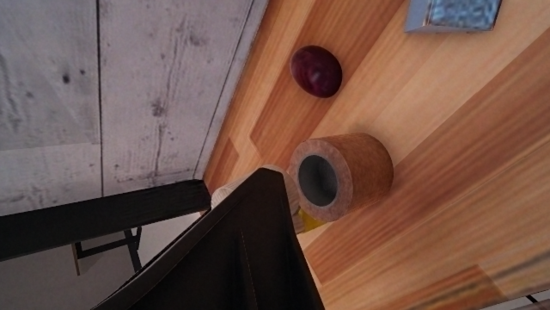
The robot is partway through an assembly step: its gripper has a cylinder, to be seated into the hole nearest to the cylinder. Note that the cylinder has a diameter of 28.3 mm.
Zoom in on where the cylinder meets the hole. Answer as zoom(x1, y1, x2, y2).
zoom(240, 120, 390, 270)
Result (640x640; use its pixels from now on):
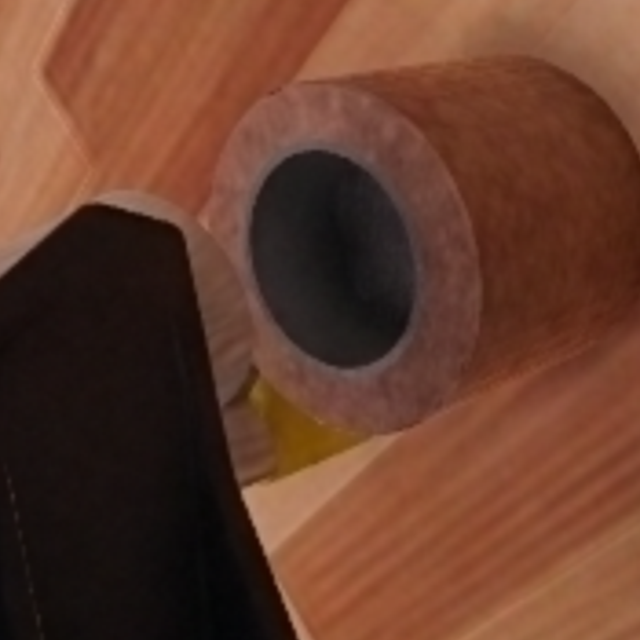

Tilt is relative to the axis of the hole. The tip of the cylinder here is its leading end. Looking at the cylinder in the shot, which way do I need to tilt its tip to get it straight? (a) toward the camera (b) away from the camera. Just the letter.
a

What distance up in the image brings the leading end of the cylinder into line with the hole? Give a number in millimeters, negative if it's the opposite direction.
-1

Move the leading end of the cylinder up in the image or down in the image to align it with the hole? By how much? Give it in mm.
1 mm down

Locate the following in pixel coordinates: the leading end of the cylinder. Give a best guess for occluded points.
(155, 302)

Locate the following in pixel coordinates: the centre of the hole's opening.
(326, 259)

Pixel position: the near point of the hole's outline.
(408, 236)

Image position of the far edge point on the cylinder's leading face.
(82, 326)

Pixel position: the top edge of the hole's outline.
(294, 154)

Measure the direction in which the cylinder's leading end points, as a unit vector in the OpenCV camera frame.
[0.62, -0.30, 0.72]

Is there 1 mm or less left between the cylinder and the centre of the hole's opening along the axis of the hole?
no

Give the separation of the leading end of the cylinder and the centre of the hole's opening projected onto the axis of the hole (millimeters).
30

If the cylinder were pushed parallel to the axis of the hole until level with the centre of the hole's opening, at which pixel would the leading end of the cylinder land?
(328, 253)
